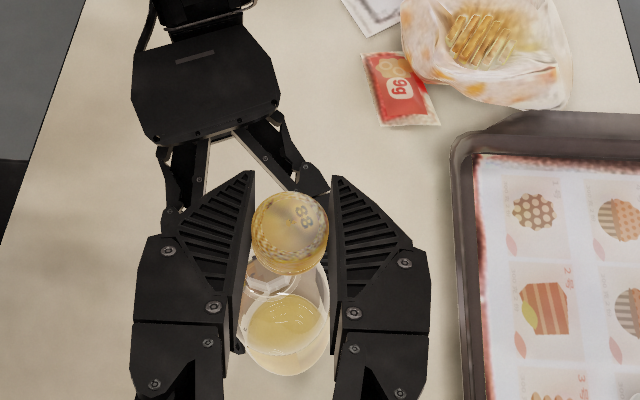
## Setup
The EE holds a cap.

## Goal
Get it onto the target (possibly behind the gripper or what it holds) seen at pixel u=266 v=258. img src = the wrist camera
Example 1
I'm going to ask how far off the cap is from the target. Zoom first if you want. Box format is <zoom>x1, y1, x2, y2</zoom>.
<zoom>220, 170, 400, 350</zoom>
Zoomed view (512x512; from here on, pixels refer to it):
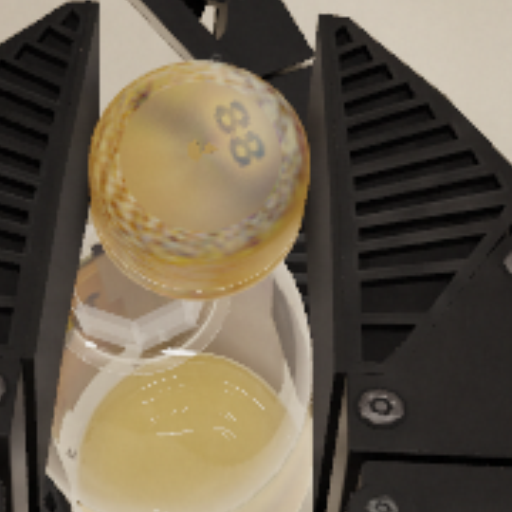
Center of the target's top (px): (131, 252)
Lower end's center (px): (197, 199)
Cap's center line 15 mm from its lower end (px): (200, 159)
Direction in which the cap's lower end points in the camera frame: [-0.08, 0.43, 0.90]
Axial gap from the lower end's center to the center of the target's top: 23.7 mm
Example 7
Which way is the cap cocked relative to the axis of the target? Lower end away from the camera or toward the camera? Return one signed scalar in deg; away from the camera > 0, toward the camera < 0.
1
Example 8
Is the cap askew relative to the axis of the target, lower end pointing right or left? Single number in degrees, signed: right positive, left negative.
-5
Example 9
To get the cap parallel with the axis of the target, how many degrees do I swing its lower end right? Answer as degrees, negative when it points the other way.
5
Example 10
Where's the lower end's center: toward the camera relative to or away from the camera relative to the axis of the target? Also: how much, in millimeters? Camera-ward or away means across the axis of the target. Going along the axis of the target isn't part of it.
Toward, 3.3 mm
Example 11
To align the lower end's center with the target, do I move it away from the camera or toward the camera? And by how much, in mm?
Away, 3.3 mm
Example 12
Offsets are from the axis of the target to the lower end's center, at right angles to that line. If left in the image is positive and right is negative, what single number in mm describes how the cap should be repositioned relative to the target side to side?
+11.5 mm
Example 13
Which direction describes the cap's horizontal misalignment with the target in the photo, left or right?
Right
